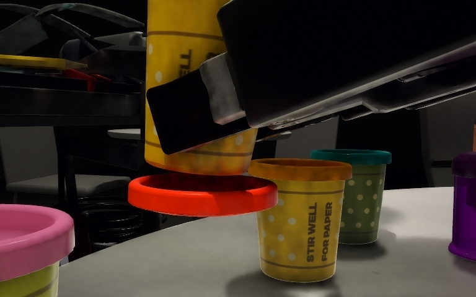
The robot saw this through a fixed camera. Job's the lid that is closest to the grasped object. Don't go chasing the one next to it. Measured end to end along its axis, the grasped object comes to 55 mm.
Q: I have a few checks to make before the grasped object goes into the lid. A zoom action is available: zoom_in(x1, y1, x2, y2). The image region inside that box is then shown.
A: zoom_in(100, 0, 390, 290)
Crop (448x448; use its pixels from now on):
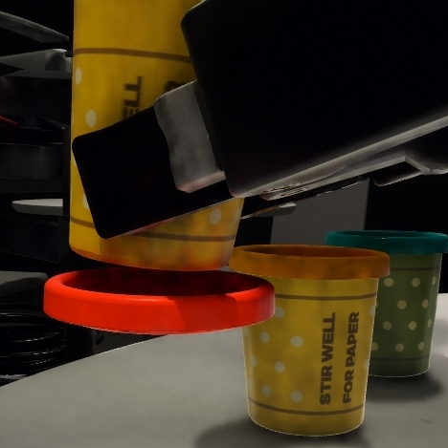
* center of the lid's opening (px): x=161, y=281
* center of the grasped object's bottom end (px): x=149, y=257
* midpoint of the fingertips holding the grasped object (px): x=156, y=186
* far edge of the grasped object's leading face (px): x=150, y=247
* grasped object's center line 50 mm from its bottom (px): x=175, y=40
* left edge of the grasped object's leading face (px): x=68, y=248
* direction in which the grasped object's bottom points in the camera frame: [-0.13, 0.99, 0.10]
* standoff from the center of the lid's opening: 4.5 mm
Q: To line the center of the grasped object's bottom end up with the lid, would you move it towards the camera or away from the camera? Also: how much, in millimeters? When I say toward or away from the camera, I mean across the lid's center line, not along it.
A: towards, 6.4 mm
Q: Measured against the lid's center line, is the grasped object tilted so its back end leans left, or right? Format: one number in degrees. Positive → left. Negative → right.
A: -6
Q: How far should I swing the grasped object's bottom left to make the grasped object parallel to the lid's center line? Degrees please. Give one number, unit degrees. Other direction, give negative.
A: -6
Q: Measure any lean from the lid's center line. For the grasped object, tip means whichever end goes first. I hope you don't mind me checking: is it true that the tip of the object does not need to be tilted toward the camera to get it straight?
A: No
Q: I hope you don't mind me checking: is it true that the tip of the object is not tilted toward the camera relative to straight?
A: Yes
